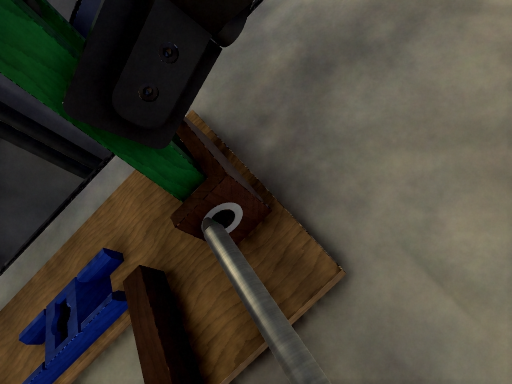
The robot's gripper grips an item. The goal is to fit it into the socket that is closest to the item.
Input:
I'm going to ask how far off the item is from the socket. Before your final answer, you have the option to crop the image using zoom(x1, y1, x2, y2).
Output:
zoom(150, 180, 250, 280)
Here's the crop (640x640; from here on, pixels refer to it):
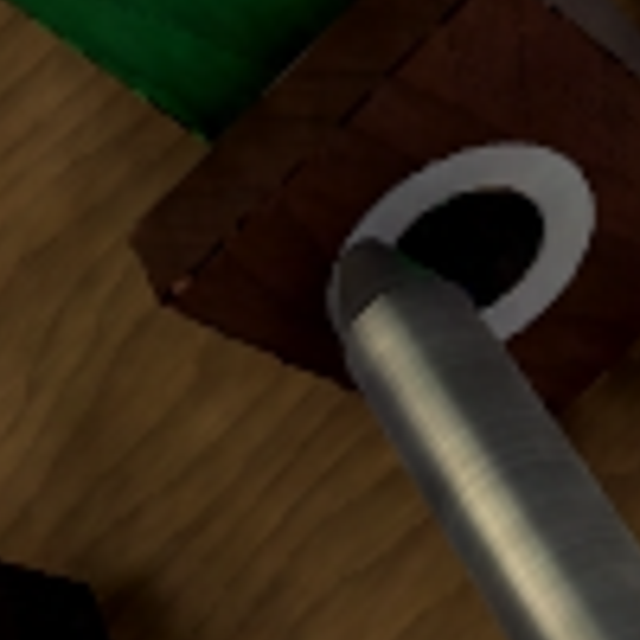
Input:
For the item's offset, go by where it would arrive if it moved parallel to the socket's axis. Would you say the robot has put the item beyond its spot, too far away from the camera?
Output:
No
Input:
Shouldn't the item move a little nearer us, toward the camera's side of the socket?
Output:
No
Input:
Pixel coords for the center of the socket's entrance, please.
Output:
[463, 258]
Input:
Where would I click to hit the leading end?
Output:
[360, 256]
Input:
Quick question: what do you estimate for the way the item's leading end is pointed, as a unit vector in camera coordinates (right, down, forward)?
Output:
[-0.52, -0.56, 0.64]
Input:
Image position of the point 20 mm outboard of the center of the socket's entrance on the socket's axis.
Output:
[594, 453]
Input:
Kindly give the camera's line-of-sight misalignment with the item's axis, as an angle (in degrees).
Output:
48
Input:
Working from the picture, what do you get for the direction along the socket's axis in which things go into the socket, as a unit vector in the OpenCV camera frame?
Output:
[-0.51, -0.57, 0.65]
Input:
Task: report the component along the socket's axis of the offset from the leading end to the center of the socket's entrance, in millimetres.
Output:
2
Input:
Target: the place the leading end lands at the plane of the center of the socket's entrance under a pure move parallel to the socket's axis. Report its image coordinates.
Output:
[351, 241]
